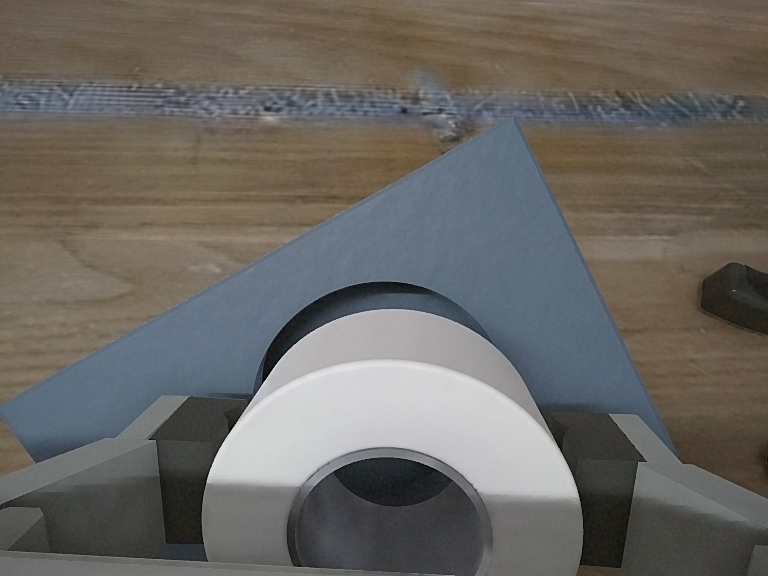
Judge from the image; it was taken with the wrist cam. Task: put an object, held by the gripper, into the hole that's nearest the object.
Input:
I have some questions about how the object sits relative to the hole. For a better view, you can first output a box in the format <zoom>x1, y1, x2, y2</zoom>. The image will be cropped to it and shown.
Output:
<zoom>130, 146, 560, 576</zoom>
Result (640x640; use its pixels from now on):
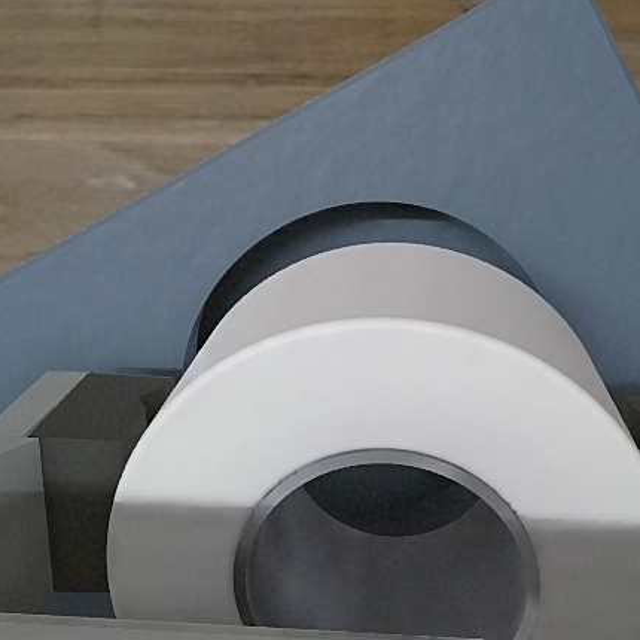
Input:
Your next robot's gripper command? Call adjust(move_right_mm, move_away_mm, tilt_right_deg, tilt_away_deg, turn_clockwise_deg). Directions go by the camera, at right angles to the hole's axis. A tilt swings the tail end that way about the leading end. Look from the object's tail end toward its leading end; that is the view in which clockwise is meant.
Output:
adjust(-0.4, -2.3, 9, -3, 0)
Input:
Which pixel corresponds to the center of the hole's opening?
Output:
(376, 391)
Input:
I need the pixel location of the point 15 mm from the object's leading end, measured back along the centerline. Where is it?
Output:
(388, 521)
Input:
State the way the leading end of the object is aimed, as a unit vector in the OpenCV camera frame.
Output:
[0.05, -0.23, 0.97]
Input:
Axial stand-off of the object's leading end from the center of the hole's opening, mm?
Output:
12.6 mm
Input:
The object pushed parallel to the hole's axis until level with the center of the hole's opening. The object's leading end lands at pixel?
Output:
(382, 405)
